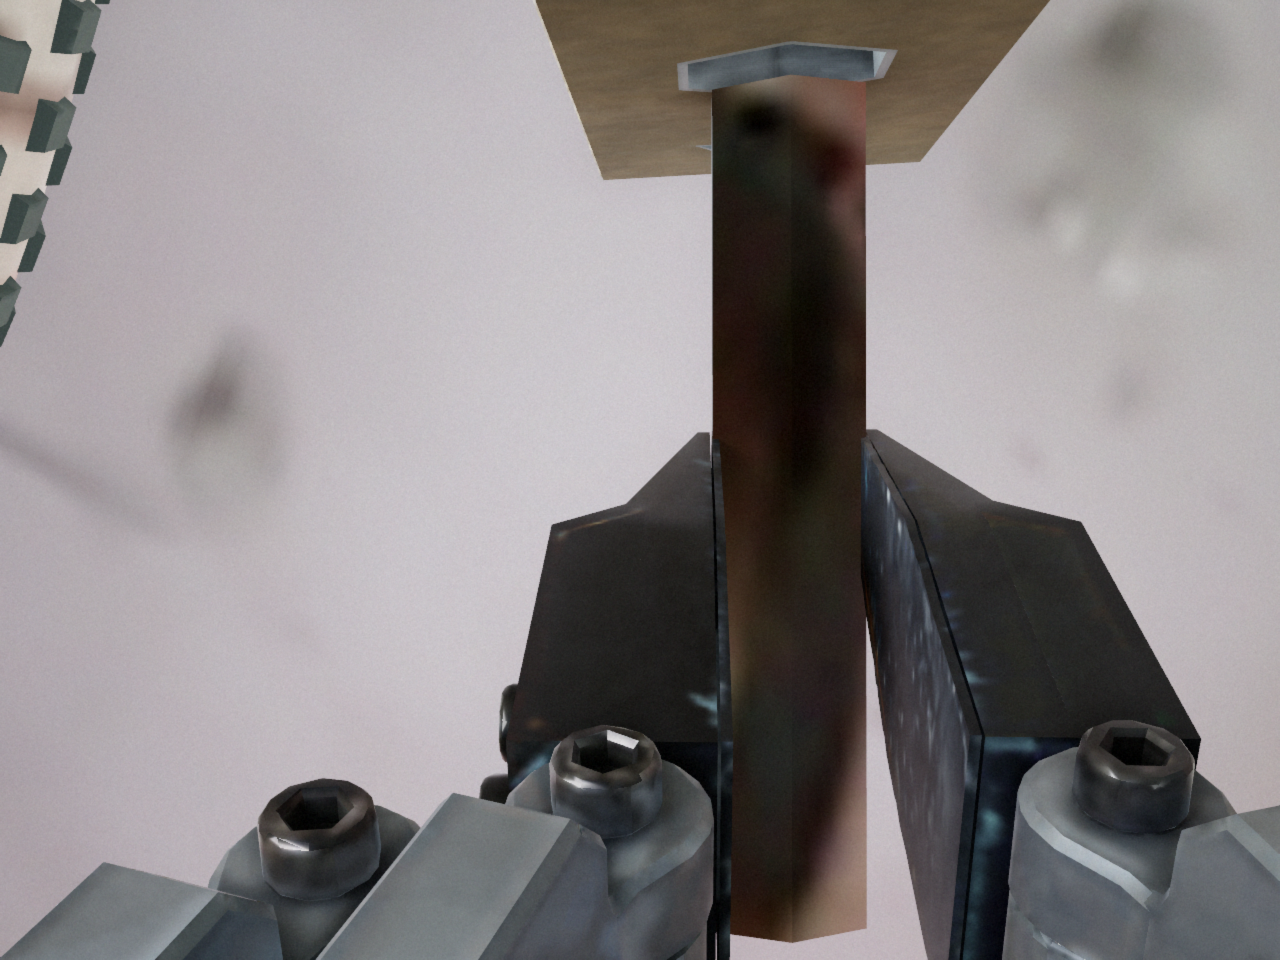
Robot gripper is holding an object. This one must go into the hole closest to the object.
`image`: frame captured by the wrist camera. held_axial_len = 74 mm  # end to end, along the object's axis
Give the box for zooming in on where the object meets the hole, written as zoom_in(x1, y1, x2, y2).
zoom_in(420, 0, 1120, 700)
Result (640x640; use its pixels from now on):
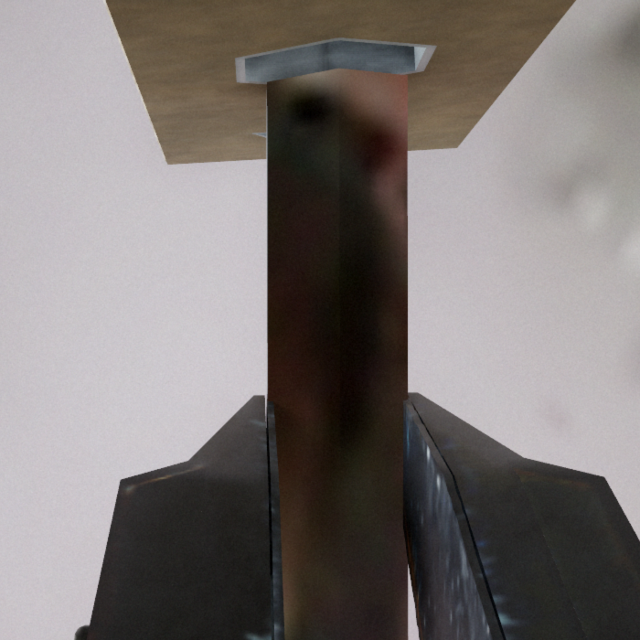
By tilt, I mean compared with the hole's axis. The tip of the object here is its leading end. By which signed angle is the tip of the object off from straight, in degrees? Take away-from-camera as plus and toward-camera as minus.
+2.1°
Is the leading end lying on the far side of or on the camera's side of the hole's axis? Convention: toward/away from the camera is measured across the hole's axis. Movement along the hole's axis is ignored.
Far side
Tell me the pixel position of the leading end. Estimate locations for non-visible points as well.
(334, 88)
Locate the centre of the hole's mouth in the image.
(332, 64)
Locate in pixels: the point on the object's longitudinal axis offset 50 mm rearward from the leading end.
(352, 595)
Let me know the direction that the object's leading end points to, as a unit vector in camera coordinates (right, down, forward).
[-0.04, -1.00, 0.01]
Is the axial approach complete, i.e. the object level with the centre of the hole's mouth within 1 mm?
Yes
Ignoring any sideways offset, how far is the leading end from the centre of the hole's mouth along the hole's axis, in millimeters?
1 mm
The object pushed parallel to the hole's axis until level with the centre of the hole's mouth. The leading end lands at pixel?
(334, 80)
